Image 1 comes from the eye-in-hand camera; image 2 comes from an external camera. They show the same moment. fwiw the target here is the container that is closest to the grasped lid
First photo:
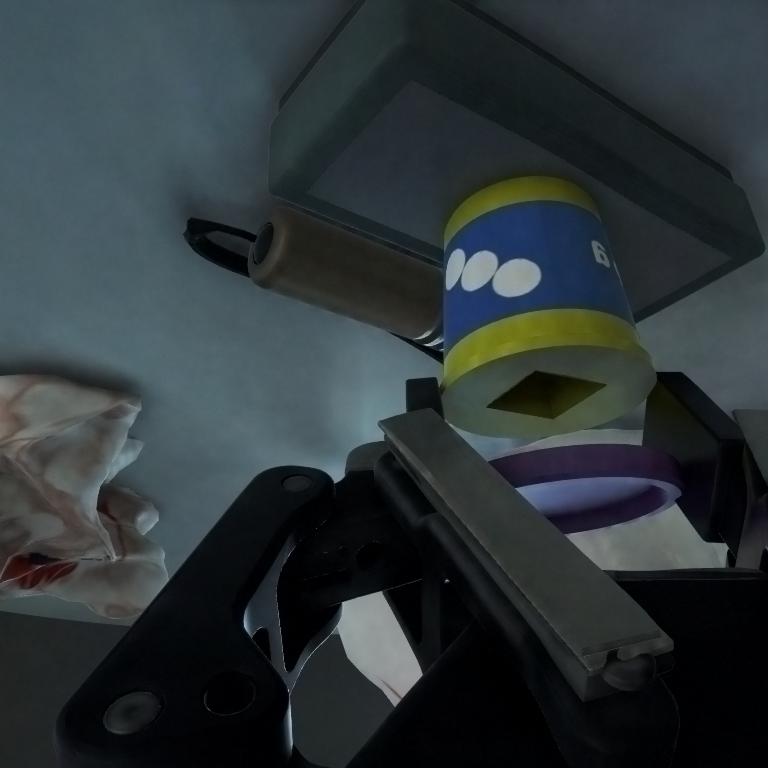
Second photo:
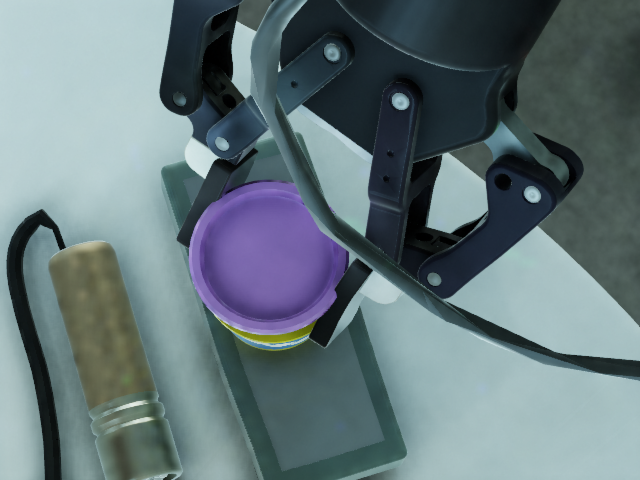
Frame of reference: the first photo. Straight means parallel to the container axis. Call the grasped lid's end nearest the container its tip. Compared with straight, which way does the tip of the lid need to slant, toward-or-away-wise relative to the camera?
Away from the camera

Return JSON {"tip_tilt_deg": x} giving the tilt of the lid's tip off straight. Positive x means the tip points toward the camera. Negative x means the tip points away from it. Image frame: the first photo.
{"tip_tilt_deg": 2.4}

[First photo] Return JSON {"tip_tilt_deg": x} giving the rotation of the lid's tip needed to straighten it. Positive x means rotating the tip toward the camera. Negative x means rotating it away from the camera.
{"tip_tilt_deg": -2.4}

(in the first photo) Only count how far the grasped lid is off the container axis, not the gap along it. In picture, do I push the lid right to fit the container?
Yes
